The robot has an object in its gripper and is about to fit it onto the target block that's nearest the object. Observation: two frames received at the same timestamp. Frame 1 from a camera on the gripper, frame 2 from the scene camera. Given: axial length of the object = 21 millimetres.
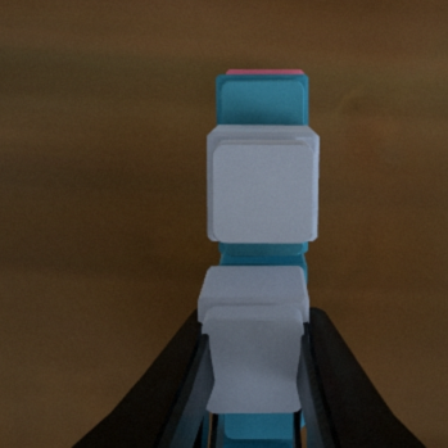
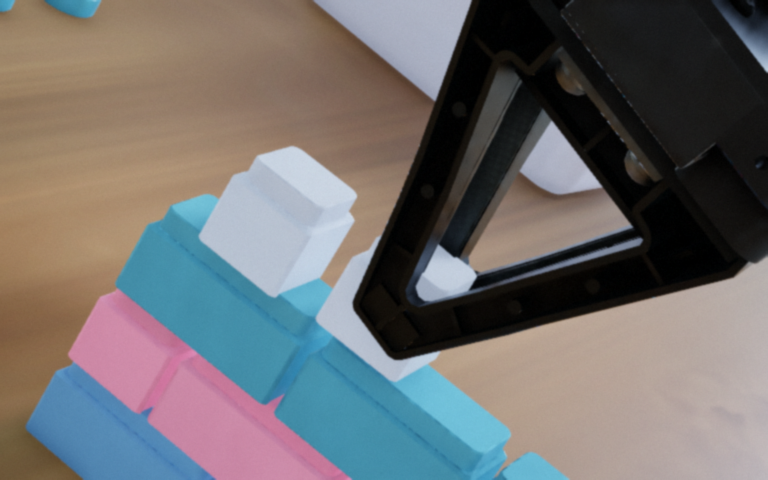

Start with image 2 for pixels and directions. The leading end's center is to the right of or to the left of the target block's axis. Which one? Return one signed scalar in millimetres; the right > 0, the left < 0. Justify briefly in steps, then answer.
Leading end at [375, 340], target block at [423, 384]
Gap along the axis ≈ 1.8 mm
Pushed straight on, it lands at [371, 347]
Its miss has a component of 63.9 px to the left
Scale that way ≈ 5.18 px/mm
Offset = 63.9 / 5.18 = 12.3 mm
So: -12.3
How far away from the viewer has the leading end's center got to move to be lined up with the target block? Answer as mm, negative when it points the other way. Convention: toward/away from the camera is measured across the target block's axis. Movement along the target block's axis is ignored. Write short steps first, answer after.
Image 2: leading end at [375, 340], target block at [423, 384]
Image 1: leading end at [255, 310], target block at [262, 361]
Let g be the gap along the axis, d the offset away from image 2's camera, and s the offset to the right in image 2
s ≈ -12.3 mm
In image 2 it looks 2.2 mm out along the axis: 0.9 g + 0.43 d + 0.01 s = 2.2
In image 1 it looks -1.4 mm across the axis (right is positive): 0.97 d + 0.24 s = -1.4
Solving: g = 1.8 mm, d = 1.6 mm
So: -1.6
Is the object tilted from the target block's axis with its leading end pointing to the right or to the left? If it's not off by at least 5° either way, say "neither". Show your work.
Leading end at [375, 340]
10 mm back along its center line: [400, 300]
If it were straight, that would be at [400, 300]
The difference has a component of 0.0 px to the left
At about 5.22 px/mm, that's 0.0 / 5.22 = 0.0 mm
Its back end leans asin(0.0 / 10) = 0° that way
So: neither
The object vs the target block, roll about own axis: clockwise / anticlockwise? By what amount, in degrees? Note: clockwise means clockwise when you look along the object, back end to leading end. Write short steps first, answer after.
Across its leading end, its midline runs from [336, 309] to [415, 371]
Matched to the target block, that would run from [336, 308] to [415, 371]
So it's rolled about 1° anticlockwise
So: Anticlockwise, 1°
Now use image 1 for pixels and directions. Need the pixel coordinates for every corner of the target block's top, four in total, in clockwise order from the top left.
[221, 278], [303, 278], [301, 440], [222, 440]
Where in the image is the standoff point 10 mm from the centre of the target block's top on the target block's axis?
[262, 389]
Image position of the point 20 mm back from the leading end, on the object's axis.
[253, 364]
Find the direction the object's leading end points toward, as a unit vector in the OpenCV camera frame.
[0.00, -0.12, 0.99]
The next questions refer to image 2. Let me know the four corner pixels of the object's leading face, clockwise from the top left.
[312, 320], [358, 298], [436, 359], [393, 384]
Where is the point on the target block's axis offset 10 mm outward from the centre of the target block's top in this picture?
[448, 344]
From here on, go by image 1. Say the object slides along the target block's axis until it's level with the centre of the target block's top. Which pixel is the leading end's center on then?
[255, 307]
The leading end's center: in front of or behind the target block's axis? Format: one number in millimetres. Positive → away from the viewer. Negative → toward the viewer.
-12.3
